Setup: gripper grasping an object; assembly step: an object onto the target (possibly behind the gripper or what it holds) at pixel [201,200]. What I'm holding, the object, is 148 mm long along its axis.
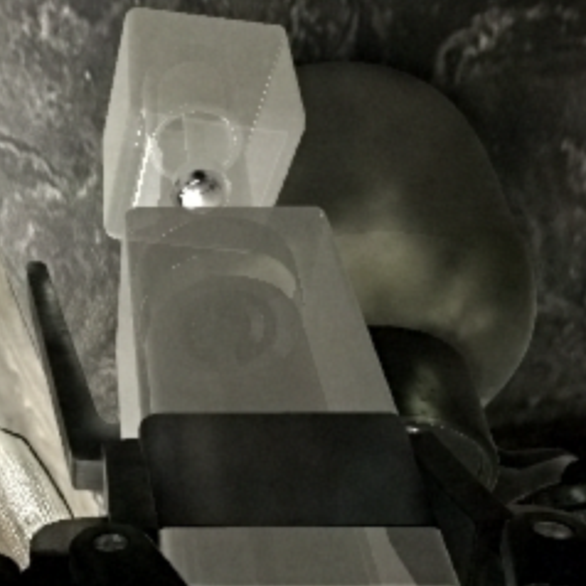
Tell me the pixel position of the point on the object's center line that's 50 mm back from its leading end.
x=240, y=431

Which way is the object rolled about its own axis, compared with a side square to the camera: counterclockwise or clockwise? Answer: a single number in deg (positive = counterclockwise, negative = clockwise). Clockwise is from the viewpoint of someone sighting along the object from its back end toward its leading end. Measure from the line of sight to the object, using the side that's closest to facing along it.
-15

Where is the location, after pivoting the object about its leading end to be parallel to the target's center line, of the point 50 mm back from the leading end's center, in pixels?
x=231, y=451

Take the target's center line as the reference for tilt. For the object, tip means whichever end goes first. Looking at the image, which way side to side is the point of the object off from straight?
Left

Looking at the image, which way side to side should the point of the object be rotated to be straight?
Right

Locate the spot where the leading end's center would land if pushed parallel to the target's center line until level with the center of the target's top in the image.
x=203, y=199

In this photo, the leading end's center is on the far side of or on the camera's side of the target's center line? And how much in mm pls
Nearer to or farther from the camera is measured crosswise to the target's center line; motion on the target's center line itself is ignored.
0 mm

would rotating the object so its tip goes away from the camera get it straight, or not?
no

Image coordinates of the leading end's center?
x=213, y=287

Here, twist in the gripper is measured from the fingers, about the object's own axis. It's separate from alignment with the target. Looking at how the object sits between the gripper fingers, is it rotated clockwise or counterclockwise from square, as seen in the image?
Clockwise

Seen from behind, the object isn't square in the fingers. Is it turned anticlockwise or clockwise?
clockwise

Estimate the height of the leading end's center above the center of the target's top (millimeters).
34 mm

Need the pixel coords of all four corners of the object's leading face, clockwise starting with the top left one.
x=123, y=204, x=327, y=204, x=290, y=358, x=115, y=358

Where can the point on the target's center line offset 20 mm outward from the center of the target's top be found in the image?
x=206, y=251

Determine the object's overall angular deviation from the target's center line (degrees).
8°
